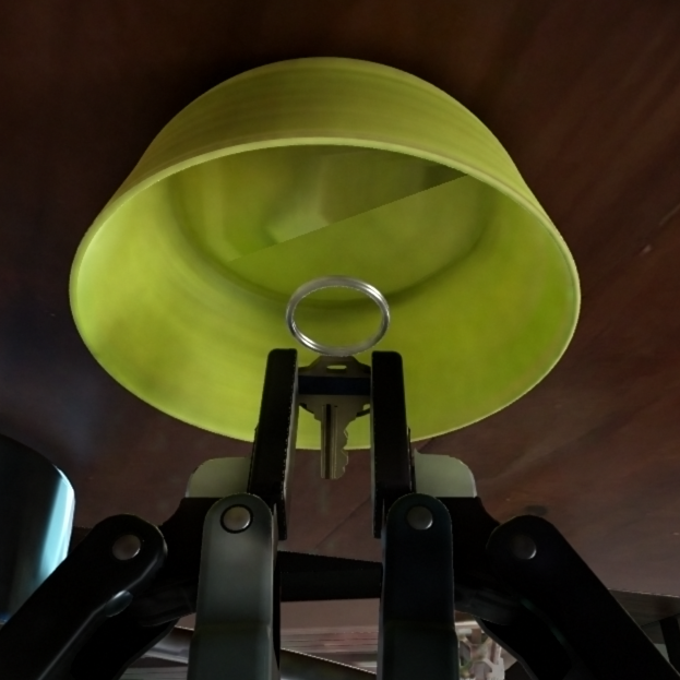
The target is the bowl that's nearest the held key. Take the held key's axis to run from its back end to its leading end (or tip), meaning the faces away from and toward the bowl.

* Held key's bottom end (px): (338, 351)
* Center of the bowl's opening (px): (330, 339)
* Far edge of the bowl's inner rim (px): (330, 448)
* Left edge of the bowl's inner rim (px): (86, 335)
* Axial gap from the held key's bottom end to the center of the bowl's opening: 8 mm
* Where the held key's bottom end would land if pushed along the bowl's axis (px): (338, 323)
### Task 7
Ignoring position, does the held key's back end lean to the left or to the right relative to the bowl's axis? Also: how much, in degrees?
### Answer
1 degree left
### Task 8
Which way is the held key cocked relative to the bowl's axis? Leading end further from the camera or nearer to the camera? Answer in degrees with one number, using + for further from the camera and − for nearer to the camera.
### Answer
9
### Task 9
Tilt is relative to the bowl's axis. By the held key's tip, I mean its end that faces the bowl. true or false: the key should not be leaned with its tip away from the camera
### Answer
true
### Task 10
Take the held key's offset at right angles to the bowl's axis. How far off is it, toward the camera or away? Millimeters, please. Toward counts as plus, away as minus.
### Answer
+6 mm
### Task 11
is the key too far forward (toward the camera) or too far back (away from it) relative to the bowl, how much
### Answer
too far forward, 6 mm
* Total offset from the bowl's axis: 7 mm
